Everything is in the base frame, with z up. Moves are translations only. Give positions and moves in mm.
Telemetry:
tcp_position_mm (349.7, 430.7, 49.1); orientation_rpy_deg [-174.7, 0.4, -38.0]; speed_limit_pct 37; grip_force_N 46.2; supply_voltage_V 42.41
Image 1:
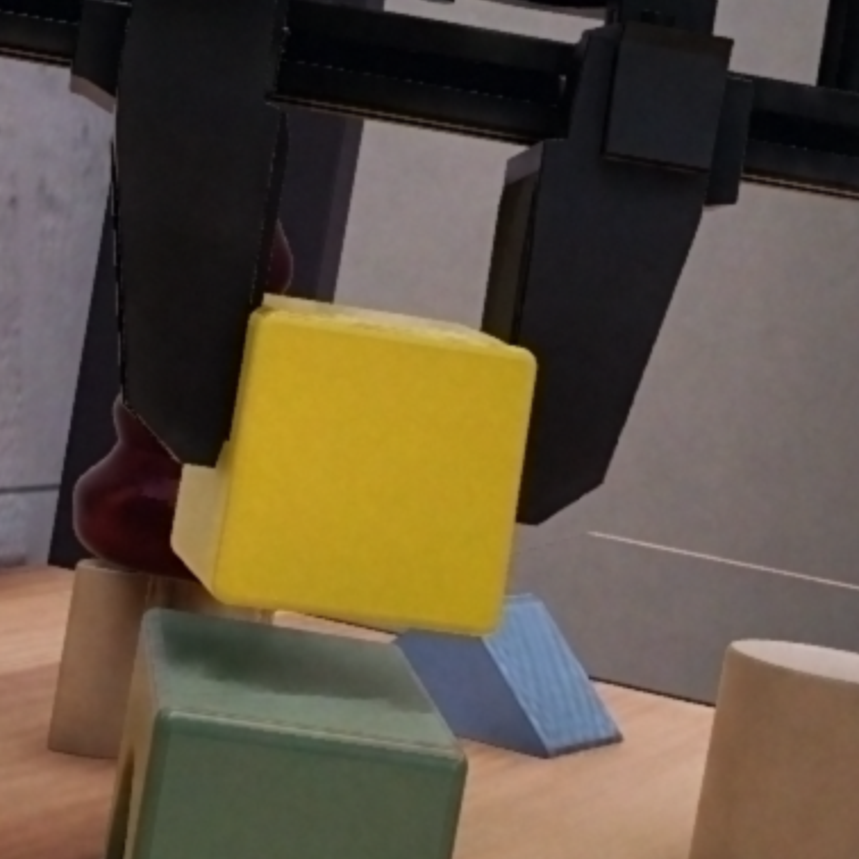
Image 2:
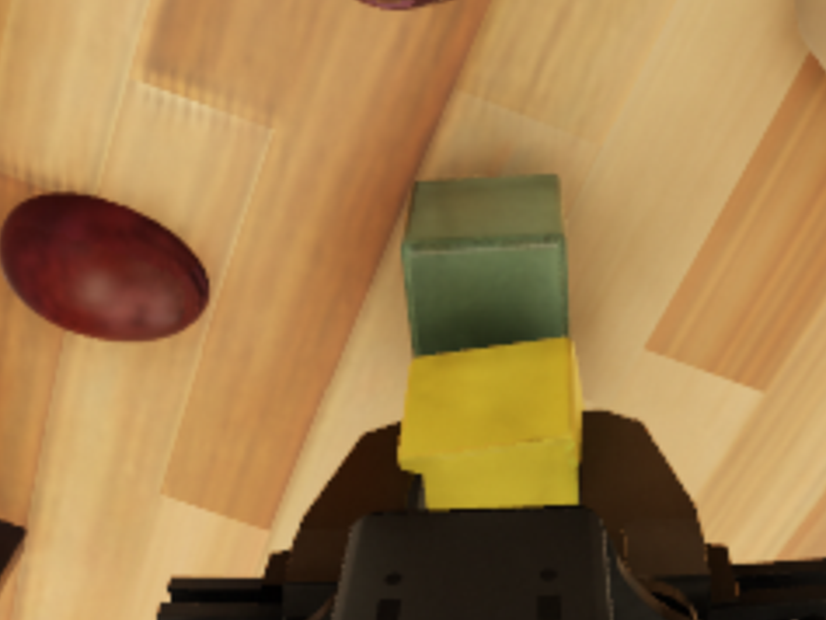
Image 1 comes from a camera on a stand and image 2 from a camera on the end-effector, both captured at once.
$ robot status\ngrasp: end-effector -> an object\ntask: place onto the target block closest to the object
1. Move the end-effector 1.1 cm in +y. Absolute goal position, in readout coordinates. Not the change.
(349.7, 441.7, 49.1)
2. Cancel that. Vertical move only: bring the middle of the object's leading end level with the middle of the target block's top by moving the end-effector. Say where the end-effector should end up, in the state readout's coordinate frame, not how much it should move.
(349.7, 430.7, 40.8)
